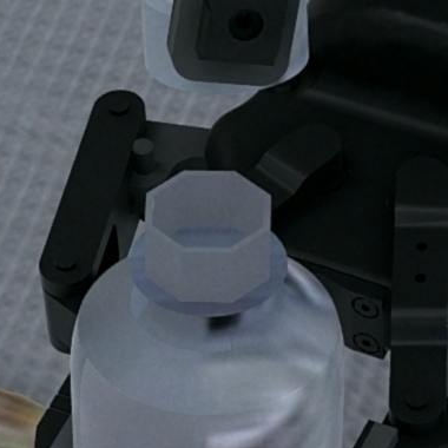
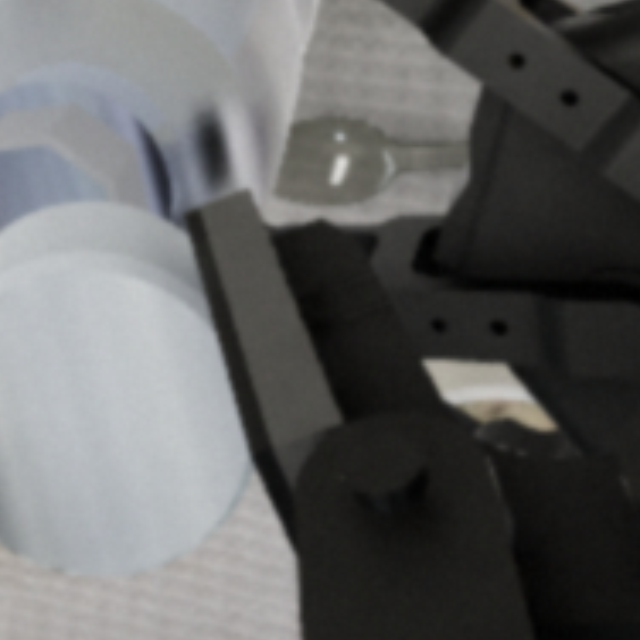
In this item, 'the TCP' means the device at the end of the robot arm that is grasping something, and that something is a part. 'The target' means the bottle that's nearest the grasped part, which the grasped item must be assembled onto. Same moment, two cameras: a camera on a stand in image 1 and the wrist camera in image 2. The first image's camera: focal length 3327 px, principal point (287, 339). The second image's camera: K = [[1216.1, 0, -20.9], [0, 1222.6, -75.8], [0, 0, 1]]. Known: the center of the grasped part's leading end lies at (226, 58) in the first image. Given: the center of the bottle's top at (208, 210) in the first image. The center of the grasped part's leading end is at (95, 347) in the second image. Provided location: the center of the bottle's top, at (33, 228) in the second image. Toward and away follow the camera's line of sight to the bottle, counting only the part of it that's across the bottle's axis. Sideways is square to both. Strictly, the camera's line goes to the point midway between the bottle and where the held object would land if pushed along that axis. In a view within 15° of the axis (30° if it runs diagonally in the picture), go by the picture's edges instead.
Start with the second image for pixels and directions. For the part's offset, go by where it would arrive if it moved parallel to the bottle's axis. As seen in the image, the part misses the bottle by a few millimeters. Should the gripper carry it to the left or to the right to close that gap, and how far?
To the left, 12.8 mm
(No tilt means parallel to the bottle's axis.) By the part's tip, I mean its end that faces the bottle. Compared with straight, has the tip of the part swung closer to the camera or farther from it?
farther
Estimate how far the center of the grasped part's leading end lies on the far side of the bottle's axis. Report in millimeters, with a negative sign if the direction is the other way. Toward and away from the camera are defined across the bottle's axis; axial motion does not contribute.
-6.6
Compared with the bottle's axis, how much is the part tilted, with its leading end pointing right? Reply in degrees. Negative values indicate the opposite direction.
-7
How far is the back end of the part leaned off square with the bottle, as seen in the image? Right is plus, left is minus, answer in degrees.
7°
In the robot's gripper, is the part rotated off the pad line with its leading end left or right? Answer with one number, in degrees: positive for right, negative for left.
0
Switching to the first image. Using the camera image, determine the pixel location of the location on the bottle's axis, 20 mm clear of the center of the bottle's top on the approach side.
(208, 129)
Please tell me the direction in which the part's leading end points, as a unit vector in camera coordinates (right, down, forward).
[0.04, 0.86, 0.50]
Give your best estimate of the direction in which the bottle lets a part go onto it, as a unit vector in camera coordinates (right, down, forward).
[-0.02, 0.74, 0.68]
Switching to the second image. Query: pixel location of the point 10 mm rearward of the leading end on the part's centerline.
(92, 390)
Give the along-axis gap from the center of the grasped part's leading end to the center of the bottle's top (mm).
26.3
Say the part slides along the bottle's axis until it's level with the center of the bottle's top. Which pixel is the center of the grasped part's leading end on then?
(143, 242)
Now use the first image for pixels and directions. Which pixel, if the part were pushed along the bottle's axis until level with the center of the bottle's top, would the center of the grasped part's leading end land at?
(226, 164)
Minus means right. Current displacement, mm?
-3.4 mm
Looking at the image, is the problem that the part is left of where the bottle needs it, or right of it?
It's right of it.
